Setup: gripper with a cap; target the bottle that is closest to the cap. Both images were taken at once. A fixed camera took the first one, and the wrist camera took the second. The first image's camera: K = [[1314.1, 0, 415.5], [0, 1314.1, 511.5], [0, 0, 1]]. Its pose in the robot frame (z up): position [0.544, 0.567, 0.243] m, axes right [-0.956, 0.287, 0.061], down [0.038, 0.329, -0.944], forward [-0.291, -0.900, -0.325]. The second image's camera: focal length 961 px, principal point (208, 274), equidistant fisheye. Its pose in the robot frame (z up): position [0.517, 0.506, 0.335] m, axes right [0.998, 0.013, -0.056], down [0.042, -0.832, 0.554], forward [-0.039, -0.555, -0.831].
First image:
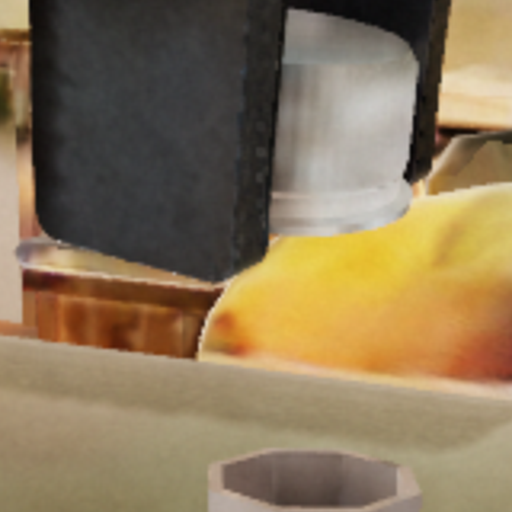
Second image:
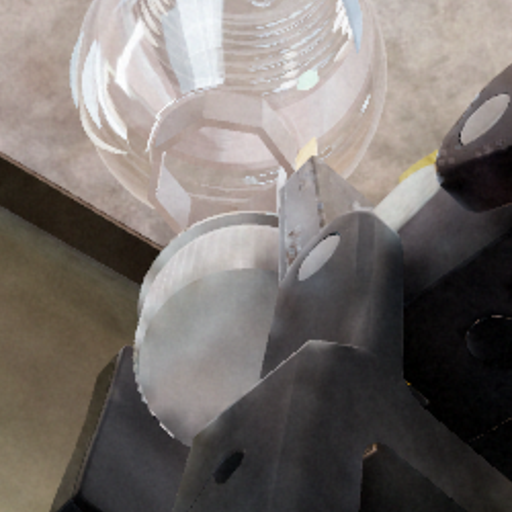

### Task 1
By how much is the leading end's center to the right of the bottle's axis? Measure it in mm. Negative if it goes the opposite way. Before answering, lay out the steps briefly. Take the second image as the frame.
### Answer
Leading end at (250, 317), bottle at (220, 185)
Gap along the axis ≈ 30.7 mm
Pushed straight on, it lands at (254, 205)
Its miss has a component of 34.7 px to the right
Scale that way ≈ 6.2 px/mm
Offset = 34.7 / 6.2 = 5.6 mm
Final answer: 5.6
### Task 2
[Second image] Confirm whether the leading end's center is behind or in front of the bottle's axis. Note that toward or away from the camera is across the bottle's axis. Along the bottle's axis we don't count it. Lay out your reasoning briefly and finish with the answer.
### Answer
The second image: leading end at (250, 317), bottle at (220, 185)
The first image: leading end at (265, 188), bottle at (313, 478)
Let g be the gap along the axis, d the offset away from the second image's camera, and s the offset to the right in the second image
s ≈ 5.6 mm
In the second image it looks 17.3 mm out along the axis: 0.48 g + 0.88 d - 0.03 s = 17.3
In the first image it looks 29.9 mm out along the axis: 0.95 g + 0.3 d - 0.06 s = 29.9
Solving: g = 30.9 mm, d = 3.0 mm
Final answer: behind
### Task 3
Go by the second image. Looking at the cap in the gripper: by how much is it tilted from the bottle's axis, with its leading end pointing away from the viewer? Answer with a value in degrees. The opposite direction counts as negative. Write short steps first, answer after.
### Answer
If it were straight, the cap would be seen about 36° from end-on
It's seen about 24° from end-on
Its back end leans 36 - 24 = 12° toward the viewer, so its leading end points away from the viewer
Final answer: 12
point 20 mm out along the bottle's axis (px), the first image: (320, 297)
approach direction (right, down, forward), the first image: [-0.06, 0.94, 0.33]
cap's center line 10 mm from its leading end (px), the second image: (249, 350)
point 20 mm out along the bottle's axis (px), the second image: (214, 252)
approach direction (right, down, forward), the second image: [0.06, -0.55, 0.83]
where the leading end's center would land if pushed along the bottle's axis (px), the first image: (258, 470)
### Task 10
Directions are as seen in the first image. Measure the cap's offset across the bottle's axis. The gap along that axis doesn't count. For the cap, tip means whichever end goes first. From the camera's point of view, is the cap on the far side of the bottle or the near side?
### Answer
The far side
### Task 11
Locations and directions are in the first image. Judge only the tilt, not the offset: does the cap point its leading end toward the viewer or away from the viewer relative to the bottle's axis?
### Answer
away
